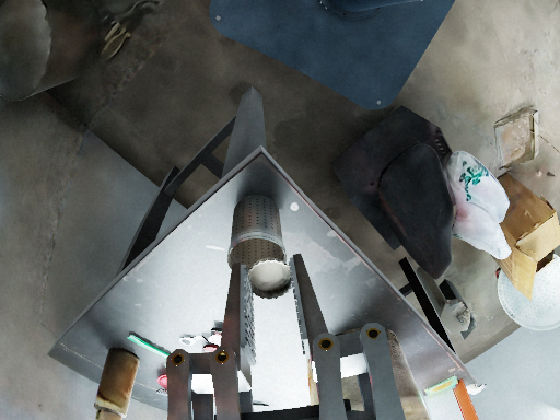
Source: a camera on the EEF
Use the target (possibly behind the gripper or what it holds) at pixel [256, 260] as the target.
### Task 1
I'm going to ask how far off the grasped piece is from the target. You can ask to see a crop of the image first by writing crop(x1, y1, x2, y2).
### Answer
crop(210, 170, 350, 310)
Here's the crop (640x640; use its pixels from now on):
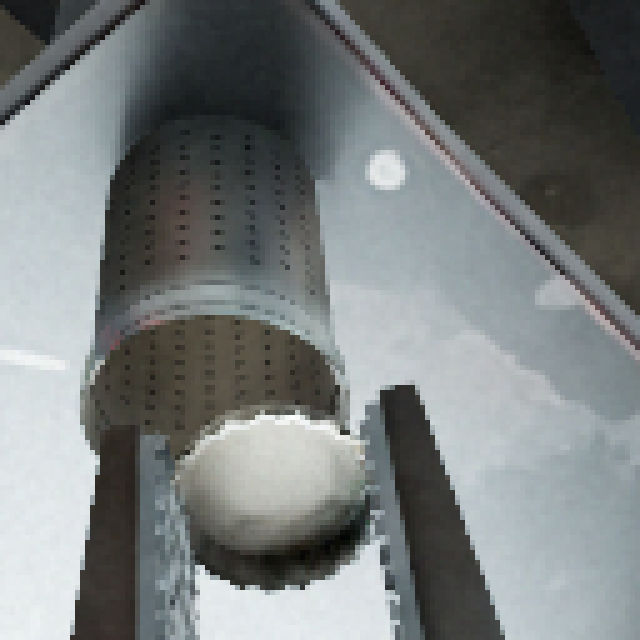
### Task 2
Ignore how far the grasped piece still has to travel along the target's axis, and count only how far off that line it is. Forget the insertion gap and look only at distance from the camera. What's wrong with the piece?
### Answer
Too close to the camera.
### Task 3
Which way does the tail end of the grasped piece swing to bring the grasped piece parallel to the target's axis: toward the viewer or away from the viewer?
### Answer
Away
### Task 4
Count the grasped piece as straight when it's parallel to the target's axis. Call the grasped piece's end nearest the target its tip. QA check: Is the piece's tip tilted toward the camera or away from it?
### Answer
The tip is tilted 8° away from the camera.
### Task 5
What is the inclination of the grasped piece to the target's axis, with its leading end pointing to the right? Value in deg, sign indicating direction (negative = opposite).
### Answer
0
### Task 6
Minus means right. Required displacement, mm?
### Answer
8 mm
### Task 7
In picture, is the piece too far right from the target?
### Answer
Yes
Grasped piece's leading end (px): (274, 479)
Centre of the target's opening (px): (214, 416)
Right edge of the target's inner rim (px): (347, 411)
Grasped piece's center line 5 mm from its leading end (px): (275, 503)
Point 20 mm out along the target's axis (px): (216, 523)
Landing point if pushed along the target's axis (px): (269, 403)
